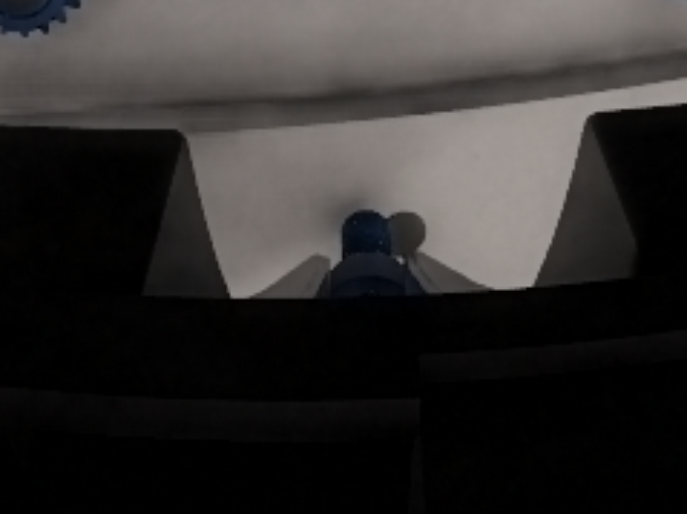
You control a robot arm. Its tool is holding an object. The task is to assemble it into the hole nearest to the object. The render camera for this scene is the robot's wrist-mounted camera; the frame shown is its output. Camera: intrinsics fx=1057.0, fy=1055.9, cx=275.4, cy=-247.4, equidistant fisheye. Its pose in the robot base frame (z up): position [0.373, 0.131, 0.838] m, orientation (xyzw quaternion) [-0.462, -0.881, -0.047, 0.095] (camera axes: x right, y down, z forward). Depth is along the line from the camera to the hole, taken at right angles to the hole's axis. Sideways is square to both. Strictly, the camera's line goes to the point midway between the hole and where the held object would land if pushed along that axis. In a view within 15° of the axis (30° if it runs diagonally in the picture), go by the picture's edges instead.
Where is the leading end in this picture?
(365, 230)
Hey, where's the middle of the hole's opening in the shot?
(401, 234)
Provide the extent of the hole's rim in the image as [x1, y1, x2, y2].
[377, 212, 426, 256]
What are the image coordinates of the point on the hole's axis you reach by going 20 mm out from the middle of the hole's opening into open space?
(441, 285)
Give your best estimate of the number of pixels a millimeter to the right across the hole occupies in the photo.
5.7
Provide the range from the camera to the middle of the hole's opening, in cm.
19.1 cm
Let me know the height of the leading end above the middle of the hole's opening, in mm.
3.5
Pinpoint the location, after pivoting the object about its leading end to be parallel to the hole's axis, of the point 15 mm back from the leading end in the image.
(392, 268)
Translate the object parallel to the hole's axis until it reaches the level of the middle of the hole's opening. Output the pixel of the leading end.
(359, 221)
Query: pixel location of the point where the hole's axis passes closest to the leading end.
(408, 242)
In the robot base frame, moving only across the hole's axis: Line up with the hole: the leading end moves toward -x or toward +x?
-x
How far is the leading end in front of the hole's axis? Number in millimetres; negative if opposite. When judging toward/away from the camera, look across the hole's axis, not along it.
7.2
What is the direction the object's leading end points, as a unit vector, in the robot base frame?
[-0.16, 0.21, -0.96]
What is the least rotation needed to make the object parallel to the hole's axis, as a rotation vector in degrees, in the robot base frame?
[-12, -9, 0]
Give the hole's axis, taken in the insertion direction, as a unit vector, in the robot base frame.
[0.00, 0.00, -1.00]
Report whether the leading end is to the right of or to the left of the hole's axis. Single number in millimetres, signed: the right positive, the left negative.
-4.5
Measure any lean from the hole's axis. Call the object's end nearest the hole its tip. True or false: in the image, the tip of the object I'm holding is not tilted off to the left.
True
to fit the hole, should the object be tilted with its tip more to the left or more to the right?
left
